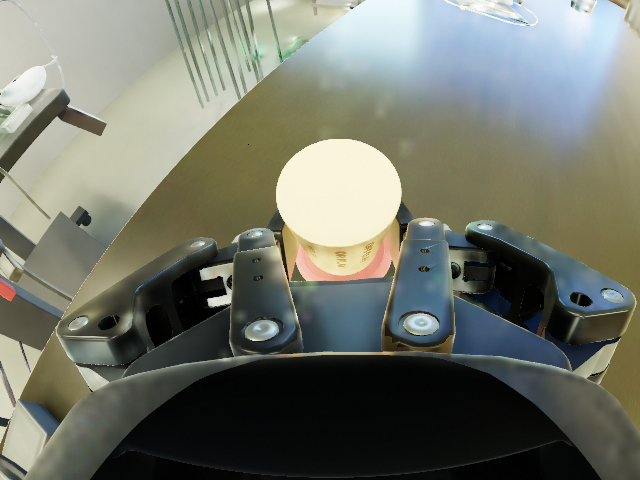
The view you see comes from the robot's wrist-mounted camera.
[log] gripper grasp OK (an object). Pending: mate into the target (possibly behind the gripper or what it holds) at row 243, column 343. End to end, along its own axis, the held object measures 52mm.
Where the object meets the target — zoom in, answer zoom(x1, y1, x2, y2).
zoom(230, 150, 470, 390)
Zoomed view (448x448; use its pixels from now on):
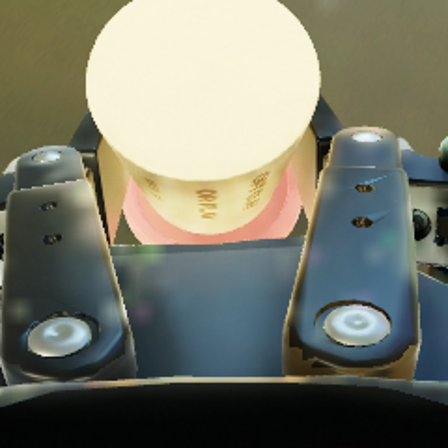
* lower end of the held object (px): (209, 168)
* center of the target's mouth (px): (211, 174)
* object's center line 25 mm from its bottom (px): (206, 129)
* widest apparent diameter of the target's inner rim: 159 px
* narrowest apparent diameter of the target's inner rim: 138 px
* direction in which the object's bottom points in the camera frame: [0.09, 0.37, 0.93]
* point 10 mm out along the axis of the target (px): (210, 156)
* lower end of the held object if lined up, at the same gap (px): (210, 160)
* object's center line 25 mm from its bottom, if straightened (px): (206, 115)
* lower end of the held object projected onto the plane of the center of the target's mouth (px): (210, 182)

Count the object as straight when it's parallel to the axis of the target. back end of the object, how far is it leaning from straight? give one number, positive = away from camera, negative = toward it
-8.8°

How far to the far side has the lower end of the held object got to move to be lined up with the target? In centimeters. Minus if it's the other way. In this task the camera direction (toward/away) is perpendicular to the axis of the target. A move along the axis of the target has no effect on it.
+0.25
